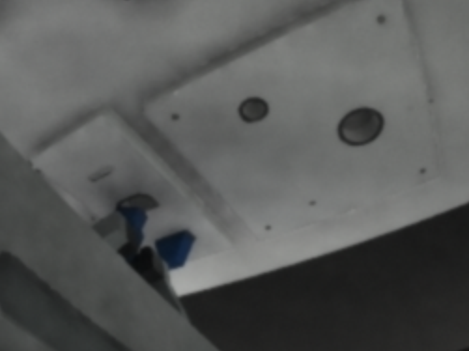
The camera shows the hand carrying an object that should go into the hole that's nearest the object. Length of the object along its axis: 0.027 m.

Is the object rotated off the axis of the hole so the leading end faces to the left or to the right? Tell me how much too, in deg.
14.2° right
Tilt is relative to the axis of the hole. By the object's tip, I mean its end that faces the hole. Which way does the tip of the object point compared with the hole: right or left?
Right
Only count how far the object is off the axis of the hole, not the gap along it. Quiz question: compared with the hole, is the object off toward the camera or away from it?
Away from it
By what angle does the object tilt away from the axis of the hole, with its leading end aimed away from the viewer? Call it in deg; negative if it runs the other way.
-2.0
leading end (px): (130, 211)
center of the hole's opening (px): (135, 205)
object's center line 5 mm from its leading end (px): (127, 218)
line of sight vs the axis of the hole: 51.2°
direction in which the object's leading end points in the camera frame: [0.33, -0.73, 0.60]
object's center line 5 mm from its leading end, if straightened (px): (129, 219)
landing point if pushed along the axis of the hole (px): (131, 207)
